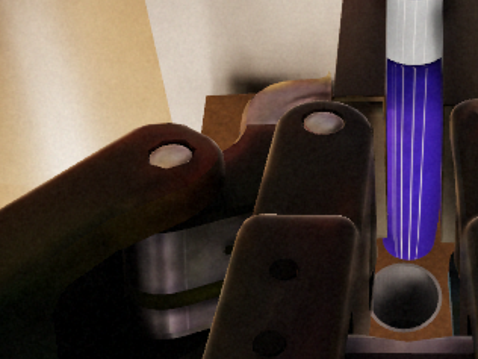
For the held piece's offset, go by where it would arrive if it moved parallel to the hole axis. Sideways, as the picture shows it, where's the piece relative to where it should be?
Too far right

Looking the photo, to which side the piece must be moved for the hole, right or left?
Left

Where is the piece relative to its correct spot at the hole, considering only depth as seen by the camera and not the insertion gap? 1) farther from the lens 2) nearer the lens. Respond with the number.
1

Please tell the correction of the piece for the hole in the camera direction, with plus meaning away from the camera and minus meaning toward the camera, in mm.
-0.8 mm

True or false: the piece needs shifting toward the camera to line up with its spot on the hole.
True

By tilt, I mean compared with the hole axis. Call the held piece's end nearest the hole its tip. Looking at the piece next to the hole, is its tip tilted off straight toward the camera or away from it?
Its tip is tilted off toward the camera.
